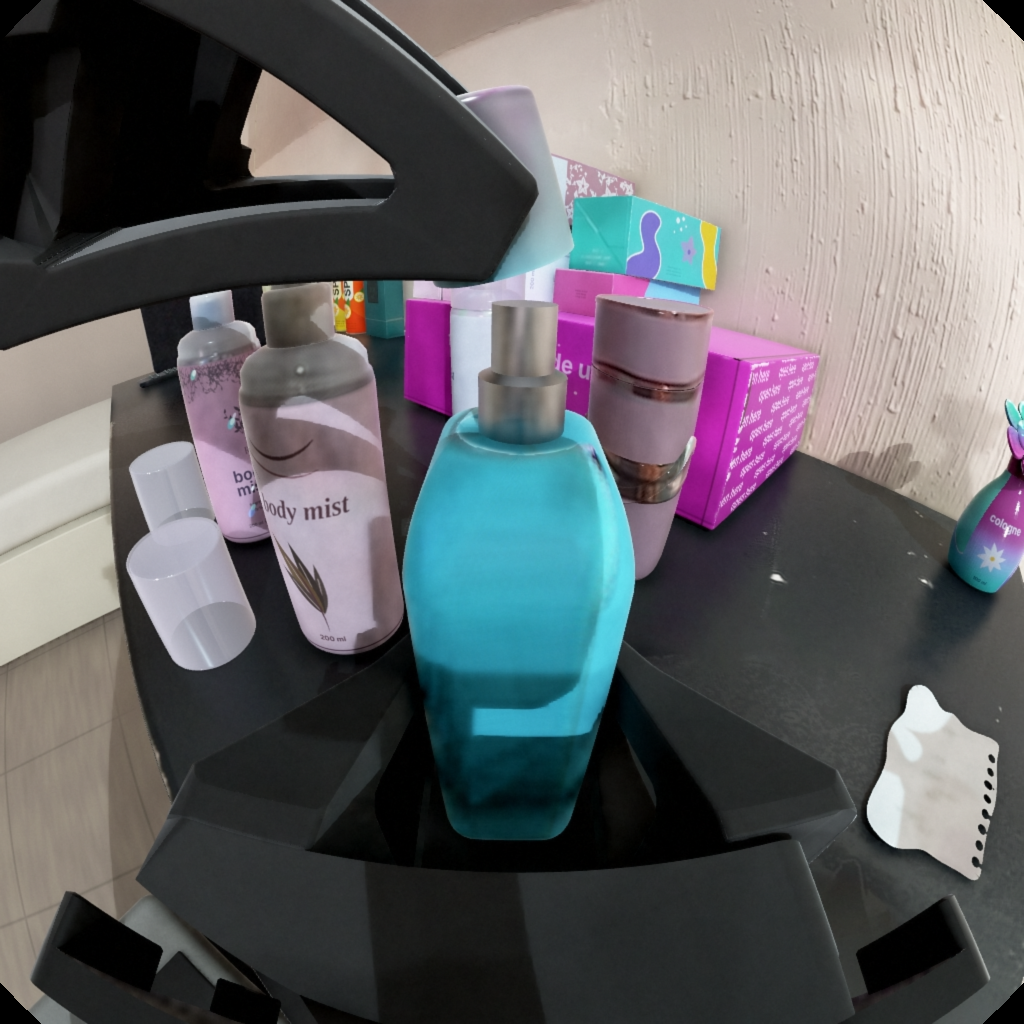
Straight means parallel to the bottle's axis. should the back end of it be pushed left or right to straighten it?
right
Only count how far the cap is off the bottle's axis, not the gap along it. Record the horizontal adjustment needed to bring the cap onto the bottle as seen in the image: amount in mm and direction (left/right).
3 mm right
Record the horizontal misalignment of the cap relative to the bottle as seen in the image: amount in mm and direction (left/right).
3 mm left
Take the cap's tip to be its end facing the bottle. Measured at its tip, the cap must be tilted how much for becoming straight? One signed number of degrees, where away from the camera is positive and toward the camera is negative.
-13°
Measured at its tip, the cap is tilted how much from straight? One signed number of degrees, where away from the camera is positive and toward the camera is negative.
+13°
